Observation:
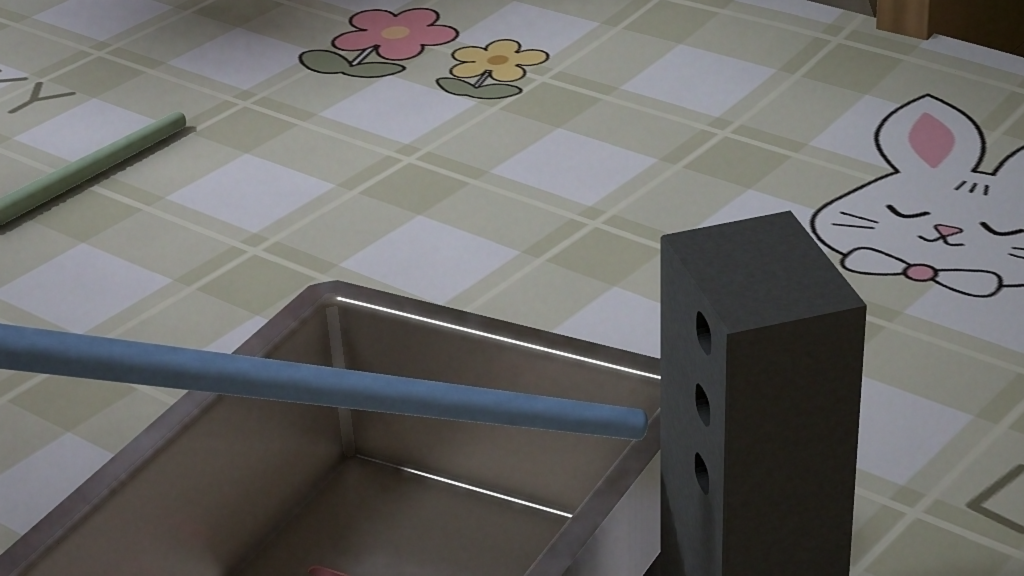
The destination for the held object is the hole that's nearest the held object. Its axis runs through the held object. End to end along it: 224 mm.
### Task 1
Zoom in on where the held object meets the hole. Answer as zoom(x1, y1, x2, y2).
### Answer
zoom(530, 320, 760, 550)
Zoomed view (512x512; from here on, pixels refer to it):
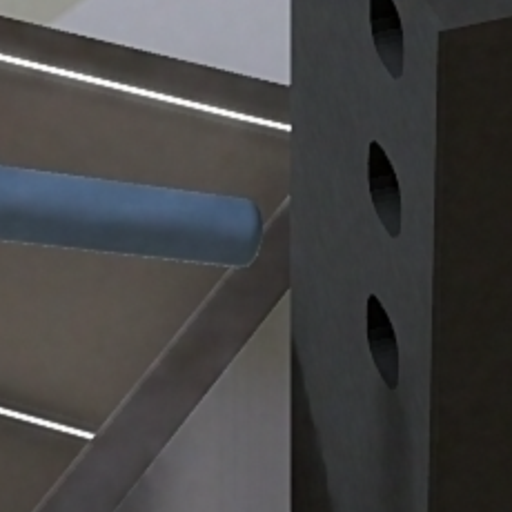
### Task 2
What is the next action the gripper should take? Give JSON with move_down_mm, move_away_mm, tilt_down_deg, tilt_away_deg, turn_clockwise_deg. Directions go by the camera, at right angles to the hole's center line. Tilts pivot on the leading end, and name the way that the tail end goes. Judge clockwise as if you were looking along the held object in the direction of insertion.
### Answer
{"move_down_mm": -1.4, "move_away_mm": -2.0, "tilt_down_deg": 19, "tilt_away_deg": 0, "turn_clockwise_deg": 0}
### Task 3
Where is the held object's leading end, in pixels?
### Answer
(258, 235)
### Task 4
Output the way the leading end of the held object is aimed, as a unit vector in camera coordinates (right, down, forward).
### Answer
[0.98, 0.13, 0.18]
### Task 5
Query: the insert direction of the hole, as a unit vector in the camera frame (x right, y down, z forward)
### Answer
[0.96, -0.19, 0.22]
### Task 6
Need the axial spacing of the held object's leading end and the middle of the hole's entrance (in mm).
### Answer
10 mm
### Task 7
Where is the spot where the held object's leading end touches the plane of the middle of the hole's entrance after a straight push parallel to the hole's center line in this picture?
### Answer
(380, 208)
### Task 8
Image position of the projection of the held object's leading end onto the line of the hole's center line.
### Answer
(261, 216)
